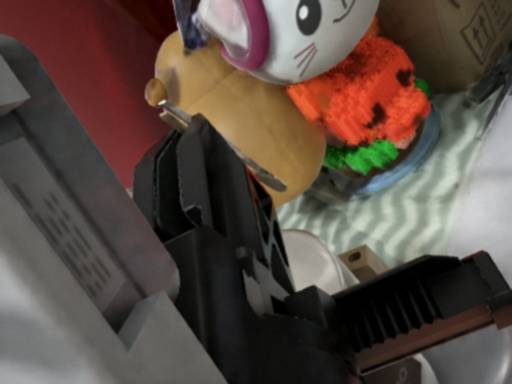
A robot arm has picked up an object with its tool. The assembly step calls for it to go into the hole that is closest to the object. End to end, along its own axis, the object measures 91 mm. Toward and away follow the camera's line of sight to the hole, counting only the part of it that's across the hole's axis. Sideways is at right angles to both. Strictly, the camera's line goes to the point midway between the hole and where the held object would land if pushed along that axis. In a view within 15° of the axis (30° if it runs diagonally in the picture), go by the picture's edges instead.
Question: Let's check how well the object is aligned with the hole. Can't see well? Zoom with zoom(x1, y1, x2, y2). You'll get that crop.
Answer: zoom(240, 150, 400, 310)
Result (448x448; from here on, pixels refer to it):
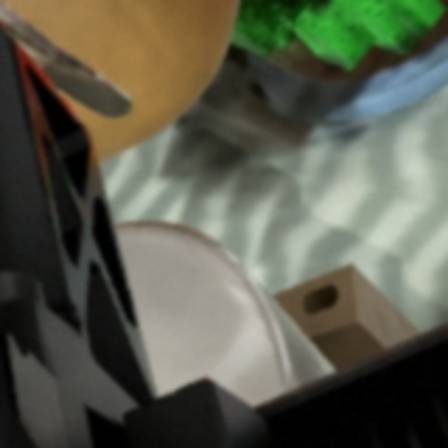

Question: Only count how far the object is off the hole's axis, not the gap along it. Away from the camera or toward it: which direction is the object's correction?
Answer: Away from the camera.

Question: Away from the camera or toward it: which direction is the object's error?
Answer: Toward the camera.

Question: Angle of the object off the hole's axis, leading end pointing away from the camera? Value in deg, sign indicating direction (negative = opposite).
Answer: 28

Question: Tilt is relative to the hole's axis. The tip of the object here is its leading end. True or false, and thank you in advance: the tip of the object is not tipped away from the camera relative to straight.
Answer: False

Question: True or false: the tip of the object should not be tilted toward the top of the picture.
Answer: True

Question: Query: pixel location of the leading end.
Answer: (123, 111)

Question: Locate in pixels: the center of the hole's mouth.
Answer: (320, 299)

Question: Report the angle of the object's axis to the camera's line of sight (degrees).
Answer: 29

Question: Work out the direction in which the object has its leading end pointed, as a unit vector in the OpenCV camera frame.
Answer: [0.45, 0.27, 0.85]

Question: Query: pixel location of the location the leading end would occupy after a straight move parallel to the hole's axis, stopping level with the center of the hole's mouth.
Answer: (331, 308)

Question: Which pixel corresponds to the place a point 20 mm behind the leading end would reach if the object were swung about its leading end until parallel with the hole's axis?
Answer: (46, 38)

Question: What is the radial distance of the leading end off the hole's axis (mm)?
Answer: 3.8
